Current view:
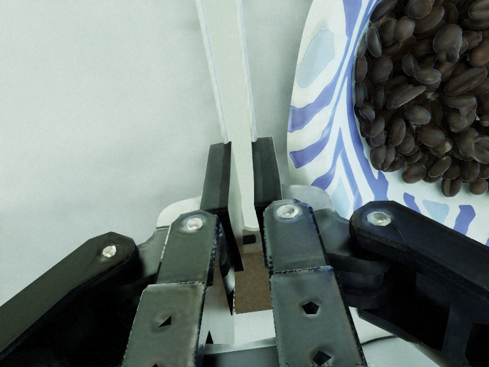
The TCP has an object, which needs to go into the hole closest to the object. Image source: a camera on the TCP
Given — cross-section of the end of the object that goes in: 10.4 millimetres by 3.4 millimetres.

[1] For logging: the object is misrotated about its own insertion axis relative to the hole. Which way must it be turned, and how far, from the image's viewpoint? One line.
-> counterclockwise 11 degrees

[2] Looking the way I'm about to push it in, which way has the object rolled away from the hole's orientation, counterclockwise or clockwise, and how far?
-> Clockwise, 11°.

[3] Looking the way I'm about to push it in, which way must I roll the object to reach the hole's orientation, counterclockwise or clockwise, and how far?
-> Counterclockwise, 11°.

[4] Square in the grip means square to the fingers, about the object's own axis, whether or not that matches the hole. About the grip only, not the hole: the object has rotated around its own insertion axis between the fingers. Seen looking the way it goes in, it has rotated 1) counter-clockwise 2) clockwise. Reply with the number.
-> 2

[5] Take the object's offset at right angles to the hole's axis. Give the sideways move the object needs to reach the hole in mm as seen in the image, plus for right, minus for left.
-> -5.9 mm

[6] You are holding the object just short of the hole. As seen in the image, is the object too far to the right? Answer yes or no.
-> Yes

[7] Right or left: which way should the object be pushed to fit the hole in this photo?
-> It should be pushed to the left.

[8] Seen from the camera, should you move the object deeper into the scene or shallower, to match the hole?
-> Deeper

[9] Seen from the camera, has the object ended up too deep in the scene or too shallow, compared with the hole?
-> Too shallow
